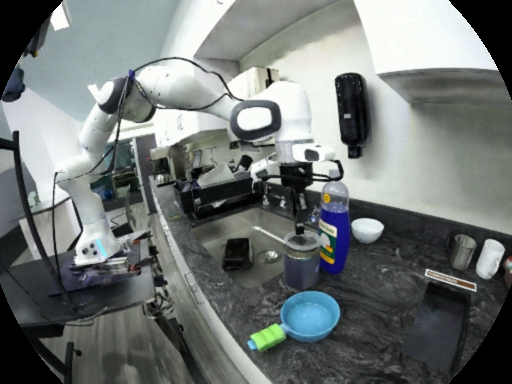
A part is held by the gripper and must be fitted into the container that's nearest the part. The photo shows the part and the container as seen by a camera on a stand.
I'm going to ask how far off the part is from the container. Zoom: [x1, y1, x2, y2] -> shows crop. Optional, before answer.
[260, 210, 360, 310]
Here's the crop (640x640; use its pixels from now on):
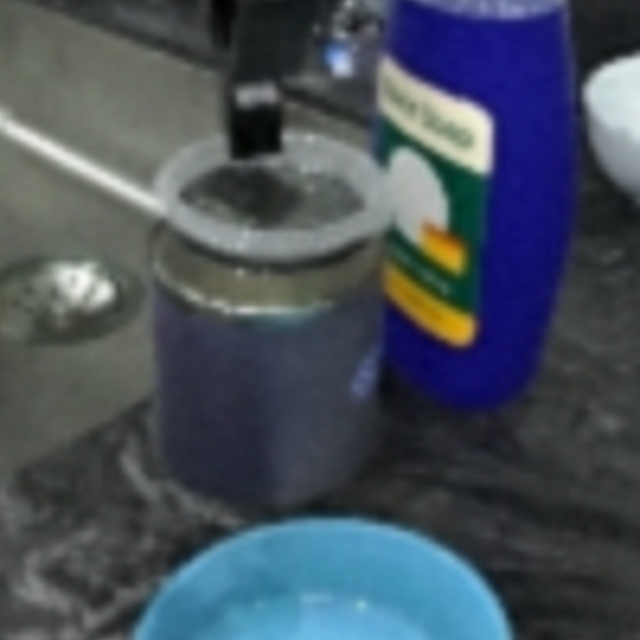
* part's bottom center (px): (272, 223)
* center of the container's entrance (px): (268, 240)
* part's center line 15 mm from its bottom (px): (274, 188)
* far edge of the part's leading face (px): (272, 175)
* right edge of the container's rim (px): (380, 237)
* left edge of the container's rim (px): (156, 241)
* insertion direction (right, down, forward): [0.11, 0.96, 0.26]
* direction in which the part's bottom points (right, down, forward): [0.05, 0.97, 0.24]

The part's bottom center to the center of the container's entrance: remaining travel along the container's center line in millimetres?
Can't tell exactly at this size: about 0 to 41 mm. A closer look would settle it.
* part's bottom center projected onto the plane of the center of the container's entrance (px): (272, 231)
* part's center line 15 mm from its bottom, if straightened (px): (272, 189)
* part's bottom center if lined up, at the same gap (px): (268, 233)

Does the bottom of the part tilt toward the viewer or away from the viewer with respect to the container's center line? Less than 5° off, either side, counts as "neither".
neither

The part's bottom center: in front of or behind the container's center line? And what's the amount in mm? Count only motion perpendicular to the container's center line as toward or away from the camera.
Hard to tell from this view: somewhere between 6 mm in front and 13 mm behind. I'd look again from closer, or from another side.

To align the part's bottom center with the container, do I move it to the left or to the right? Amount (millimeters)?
Unclear from this view: somewhere between 4 mm left and 7 mm right. A closer look or another angle would help.
